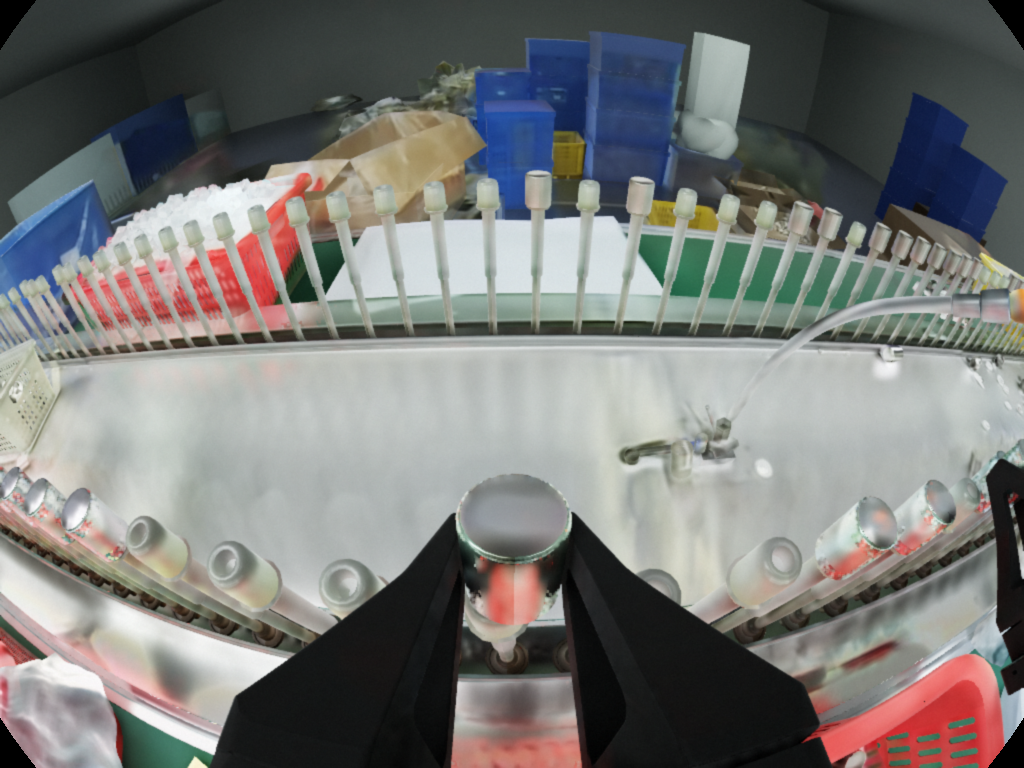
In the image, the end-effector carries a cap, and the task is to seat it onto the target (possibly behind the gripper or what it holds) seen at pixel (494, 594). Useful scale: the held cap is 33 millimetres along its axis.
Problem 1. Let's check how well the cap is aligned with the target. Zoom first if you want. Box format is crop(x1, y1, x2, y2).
crop(440, 480, 610, 650)
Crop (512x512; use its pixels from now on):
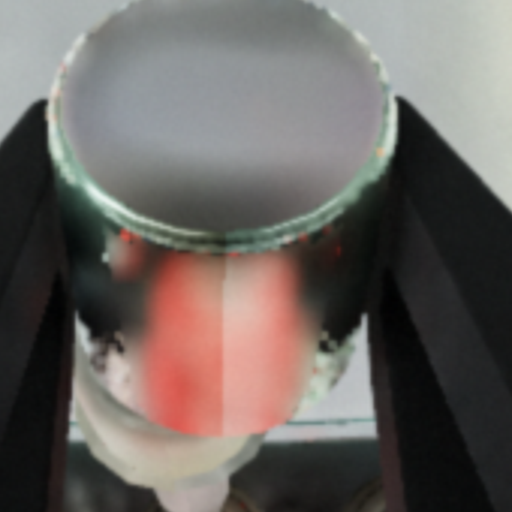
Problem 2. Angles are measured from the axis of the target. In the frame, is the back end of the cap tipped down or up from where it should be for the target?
up
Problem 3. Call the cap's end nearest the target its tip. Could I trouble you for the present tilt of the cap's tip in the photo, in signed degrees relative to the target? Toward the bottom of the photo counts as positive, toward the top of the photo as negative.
+14°
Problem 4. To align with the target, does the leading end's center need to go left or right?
Left
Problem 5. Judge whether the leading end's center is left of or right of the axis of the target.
Right
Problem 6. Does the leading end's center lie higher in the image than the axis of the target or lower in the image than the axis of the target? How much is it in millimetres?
0.5 mm lower
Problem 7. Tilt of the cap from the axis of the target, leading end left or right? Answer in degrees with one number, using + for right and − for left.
0
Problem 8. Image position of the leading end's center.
(220, 312)
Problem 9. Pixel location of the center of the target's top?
(164, 344)
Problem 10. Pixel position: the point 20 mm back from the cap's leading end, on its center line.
(221, 192)
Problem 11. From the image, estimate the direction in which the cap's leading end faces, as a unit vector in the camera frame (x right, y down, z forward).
[0.00, 0.83, 0.56]
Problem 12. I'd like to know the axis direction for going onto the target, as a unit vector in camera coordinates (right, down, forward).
[0.00, 0.67, 0.74]
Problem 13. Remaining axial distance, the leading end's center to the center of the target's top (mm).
Hard to tell when looking along the axis: about 7 to 21 mm. A look from the side would help.
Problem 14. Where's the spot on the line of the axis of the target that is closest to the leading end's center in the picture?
(157, 307)
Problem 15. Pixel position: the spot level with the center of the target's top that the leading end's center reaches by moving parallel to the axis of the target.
(220, 349)
